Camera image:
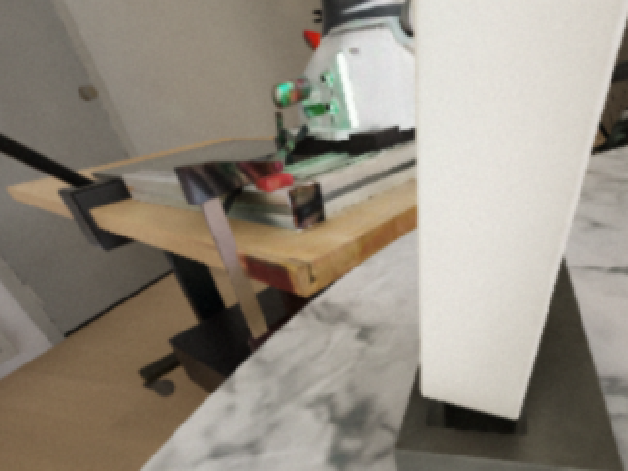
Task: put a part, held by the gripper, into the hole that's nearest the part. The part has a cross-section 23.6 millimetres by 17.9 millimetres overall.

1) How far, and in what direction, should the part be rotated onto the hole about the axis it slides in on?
9 degrees counterclockwise
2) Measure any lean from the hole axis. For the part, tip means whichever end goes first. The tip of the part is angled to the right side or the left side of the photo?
It is angled to the left side.
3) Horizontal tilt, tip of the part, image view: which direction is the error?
Left
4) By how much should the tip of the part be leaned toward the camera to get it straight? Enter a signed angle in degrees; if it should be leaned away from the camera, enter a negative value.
6°
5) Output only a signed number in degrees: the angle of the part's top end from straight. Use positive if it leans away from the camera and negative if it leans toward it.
-6
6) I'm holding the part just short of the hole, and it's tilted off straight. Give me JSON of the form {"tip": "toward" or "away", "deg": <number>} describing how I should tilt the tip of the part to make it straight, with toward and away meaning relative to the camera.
{"tip": "toward", "deg": 6}
